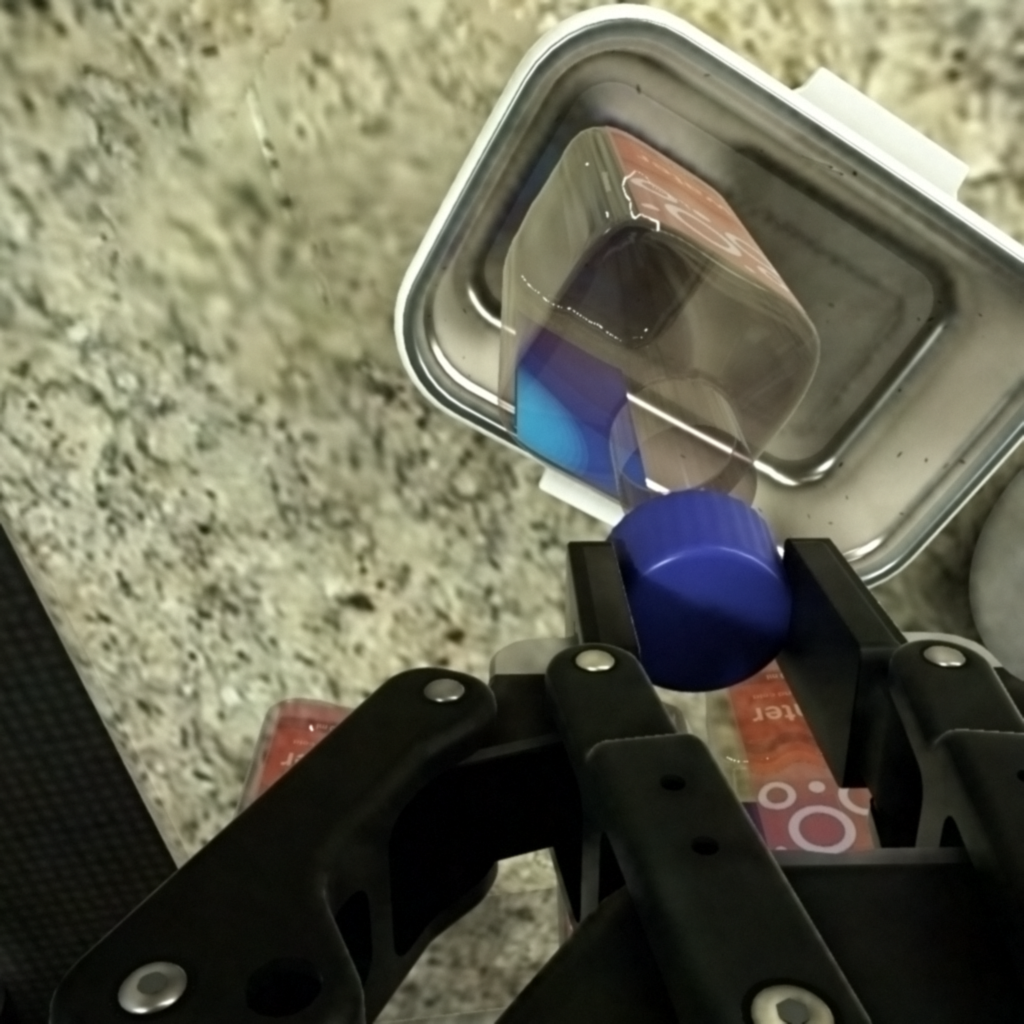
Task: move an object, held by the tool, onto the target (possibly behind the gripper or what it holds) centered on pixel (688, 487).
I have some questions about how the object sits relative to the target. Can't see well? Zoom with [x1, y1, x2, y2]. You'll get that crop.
[530, 300, 930, 700]
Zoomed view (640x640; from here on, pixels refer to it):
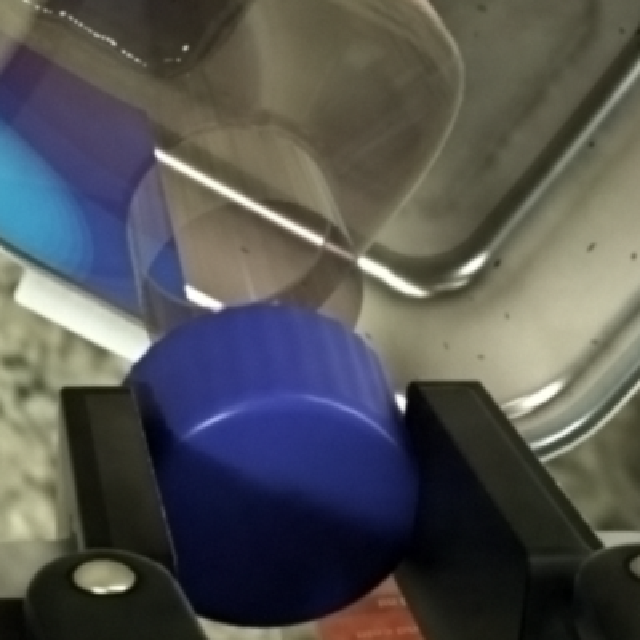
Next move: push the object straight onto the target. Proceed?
Not yet. Swing the object's rear end 2 degrees to the near side, pivoting on its leading end. Move the object 3.8 mm right and 5.3 mm to the near side. Then slide it straight on.
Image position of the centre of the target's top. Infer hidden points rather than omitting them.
[252, 300]
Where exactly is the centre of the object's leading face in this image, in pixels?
[251, 426]
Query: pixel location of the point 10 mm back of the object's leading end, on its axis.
[265, 481]
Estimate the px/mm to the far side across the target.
7.5
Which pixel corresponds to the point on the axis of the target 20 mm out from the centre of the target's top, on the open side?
[279, 390]
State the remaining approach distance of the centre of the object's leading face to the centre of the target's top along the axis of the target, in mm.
17.3 mm
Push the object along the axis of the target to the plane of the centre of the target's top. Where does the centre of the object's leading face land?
[231, 346]
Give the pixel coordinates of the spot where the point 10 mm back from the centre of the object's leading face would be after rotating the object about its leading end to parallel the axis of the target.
[265, 479]
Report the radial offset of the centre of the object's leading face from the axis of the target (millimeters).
6.5
